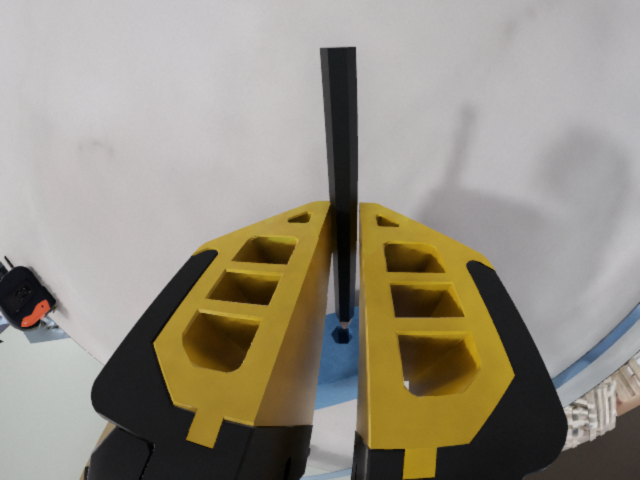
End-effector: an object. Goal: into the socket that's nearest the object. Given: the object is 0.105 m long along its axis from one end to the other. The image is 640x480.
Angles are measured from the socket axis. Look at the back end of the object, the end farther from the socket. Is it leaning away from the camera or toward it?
Away
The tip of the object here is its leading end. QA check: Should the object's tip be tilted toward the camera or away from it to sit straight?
The tip should be tilted 3.6° away from the camera.
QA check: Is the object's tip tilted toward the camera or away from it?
The tip is tilted 3.6° toward the camera.
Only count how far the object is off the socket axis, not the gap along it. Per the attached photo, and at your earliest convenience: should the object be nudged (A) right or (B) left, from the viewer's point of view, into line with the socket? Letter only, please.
B
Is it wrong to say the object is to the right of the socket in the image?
No
